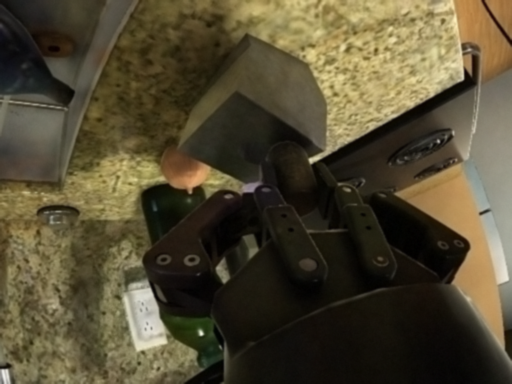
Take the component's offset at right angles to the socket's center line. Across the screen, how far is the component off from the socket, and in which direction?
20.0 mm to the right

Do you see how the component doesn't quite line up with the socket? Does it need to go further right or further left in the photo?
It needs to go further left.

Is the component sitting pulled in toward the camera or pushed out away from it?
Pulled in toward the camera, 10.1 mm.

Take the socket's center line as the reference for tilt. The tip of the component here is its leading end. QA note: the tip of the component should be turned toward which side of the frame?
Right

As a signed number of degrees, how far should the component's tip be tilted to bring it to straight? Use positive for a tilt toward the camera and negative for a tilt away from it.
+20°

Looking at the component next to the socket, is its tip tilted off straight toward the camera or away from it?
Its tip is tilted off away from the camera.

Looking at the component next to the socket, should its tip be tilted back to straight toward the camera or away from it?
Its tip should be tilted back toward the camera.
